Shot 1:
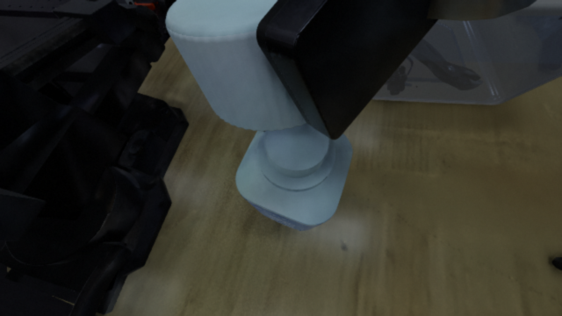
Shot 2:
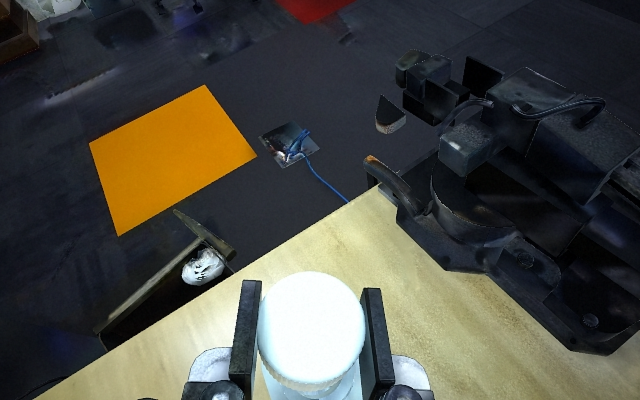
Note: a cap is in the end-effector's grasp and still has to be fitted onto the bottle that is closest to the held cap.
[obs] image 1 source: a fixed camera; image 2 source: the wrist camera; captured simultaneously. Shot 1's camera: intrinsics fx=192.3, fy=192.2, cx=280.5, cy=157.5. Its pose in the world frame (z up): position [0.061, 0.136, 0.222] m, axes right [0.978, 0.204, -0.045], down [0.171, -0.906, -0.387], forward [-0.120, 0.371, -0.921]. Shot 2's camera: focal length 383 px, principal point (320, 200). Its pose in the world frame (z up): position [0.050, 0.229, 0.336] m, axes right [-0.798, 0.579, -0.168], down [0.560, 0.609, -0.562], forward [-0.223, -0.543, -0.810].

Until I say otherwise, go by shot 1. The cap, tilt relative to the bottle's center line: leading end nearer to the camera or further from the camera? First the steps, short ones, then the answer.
Leading end at (280, 77)
10 mm back along its center line: (272, 39)
If it were straight, that would be at (278, 44)
The difference has a component of 6.1 px further from the camera
At about 2.95 px/mm, that's 6.1 / 2.95 = 2.1 mm
Its back end leans asin(2.1 / 10) = 12° that way, so its leading end points nearer to the camera
Answer: nearer
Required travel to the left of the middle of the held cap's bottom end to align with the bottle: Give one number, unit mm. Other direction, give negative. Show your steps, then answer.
Leading end at (280, 77), bottle at (296, 140)
Gap along the axis ≈ 33.8 mm
Pushed straight on, it lands at (283, 136)
Its miss has a component of 12.4 px to the left
Scale that way ≈ 2.29 px/mm
Offset = 12.4 / 2.29 = 5.4 mm
Answer: -5.4
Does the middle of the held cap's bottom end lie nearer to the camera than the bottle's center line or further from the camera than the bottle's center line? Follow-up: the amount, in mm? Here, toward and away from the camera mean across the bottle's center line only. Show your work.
Shot 1: leading end at (280, 77), bottle at (296, 140)
Shot 2: leading end at (308, 336), bottle at (311, 362)
Let g be the gap along the axis, d the offset away from shot 1's camera, and s the offset to the right in shot 1
s ≈ -5.4 mm
In shot 1 it looks 17.1 mm out along the axis: 0.47 g + 0.88 d + 0.06 s = 17.1
In shot 2 it looks 8.2 mm out along the axis: 0.27 g - 0.96 d - 0.08 s = 8.2
Solving: g = 34.2 mm, d = 1.5 mm
Answer: further, 1.5 mm
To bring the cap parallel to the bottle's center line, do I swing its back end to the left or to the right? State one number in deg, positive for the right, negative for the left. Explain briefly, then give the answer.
Leading end at (280, 77)
10 mm back along its center line: (272, 39)
If it were straight, that would be at (278, 44)
The difference has a component of 5.9 px to the left
At about 4.28 px/mm, that's 5.9 / 4.28 = 1.4 mm
Its back end leans asin(1.4 / 10) = 8° that way, so its leading end points to the right
Answer: 8
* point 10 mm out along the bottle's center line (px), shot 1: (297, 127)
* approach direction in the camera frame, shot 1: [0.04, 0.39, 0.92]
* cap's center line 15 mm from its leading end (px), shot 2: (310, 326)
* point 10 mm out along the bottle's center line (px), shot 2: (307, 357)
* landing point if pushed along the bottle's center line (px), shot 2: (322, 355)
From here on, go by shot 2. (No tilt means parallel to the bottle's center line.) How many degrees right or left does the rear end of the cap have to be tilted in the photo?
14° left.
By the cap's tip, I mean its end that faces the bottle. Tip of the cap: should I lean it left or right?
Right.
